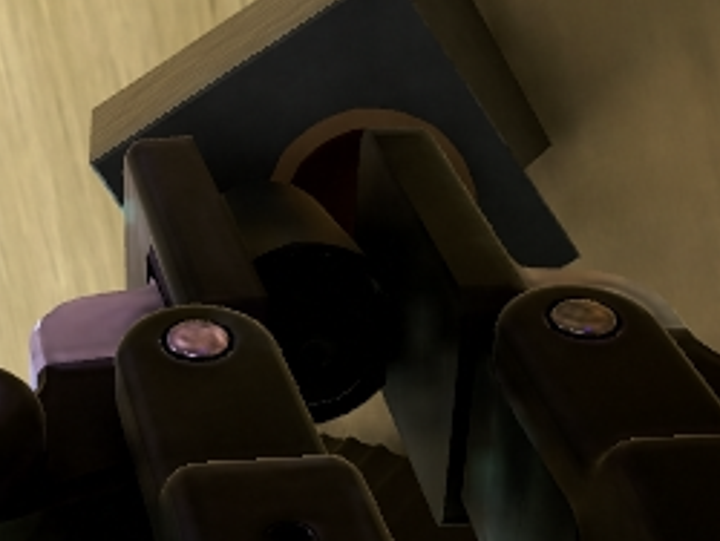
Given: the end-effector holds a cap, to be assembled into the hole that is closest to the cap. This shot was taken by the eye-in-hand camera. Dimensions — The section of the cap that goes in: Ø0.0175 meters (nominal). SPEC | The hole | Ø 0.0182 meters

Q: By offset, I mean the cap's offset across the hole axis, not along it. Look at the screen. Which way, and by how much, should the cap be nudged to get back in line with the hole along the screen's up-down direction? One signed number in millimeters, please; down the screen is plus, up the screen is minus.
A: -3 mm
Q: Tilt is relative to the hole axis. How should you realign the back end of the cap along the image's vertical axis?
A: Tilt it up
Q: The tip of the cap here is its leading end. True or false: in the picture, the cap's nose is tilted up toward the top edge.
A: True
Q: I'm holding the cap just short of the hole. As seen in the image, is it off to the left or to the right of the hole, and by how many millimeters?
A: To the left, 12 mm
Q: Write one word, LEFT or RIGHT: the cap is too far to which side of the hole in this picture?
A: LEFT
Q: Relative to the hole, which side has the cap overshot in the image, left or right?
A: Left
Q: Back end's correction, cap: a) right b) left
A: b
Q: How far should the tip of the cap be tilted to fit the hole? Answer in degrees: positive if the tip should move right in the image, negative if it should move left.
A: +6°
